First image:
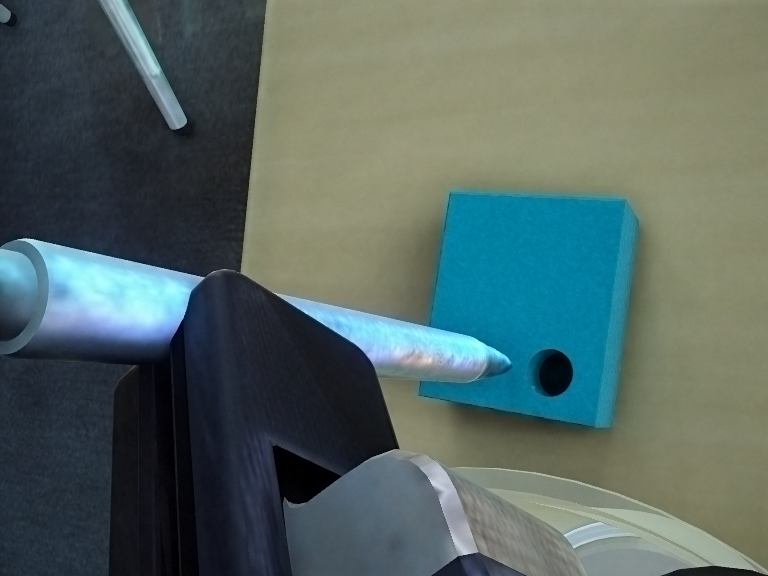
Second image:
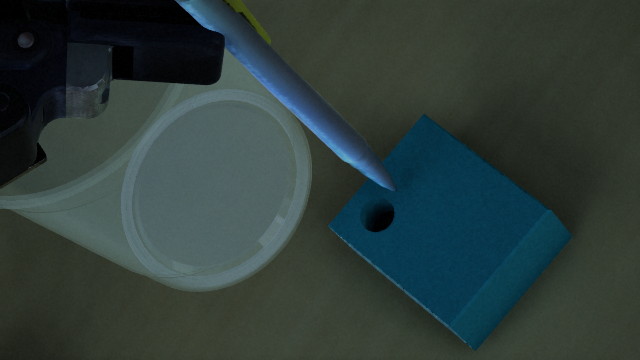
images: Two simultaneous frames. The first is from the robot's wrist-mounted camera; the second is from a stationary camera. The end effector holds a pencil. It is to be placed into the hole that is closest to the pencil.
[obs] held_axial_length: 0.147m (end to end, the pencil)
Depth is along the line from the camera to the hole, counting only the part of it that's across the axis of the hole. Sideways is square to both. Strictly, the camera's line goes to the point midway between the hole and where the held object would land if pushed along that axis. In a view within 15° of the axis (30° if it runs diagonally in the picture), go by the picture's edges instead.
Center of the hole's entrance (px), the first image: [549, 372]
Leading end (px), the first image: [510, 365]
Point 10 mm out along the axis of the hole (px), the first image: [537, 369]
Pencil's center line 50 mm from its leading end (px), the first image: [426, 351]
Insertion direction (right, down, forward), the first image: [0.44, 0.16, 0.88]
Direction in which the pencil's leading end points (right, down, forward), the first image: [0.43, 0.14, 0.89]
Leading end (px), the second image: [395, 190]
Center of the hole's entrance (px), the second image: [377, 214]
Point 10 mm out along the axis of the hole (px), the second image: [364, 202]
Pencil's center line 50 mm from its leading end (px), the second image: [326, 121]
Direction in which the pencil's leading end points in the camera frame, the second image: [0.40, 0.37, 0.84]
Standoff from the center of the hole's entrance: 1 mm
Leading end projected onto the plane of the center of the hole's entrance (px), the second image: [397, 192]
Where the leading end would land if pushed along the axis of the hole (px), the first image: [512, 366]

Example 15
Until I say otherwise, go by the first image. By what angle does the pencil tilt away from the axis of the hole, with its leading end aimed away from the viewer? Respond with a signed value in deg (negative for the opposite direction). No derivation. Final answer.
1

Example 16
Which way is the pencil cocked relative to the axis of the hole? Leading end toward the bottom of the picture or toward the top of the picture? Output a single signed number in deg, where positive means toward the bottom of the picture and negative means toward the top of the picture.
-1

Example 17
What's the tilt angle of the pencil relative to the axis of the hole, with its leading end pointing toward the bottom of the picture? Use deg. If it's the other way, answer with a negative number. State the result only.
-1

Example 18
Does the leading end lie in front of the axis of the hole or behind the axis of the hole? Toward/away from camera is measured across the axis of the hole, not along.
Behind

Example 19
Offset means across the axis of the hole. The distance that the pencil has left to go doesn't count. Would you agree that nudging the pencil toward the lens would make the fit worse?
No
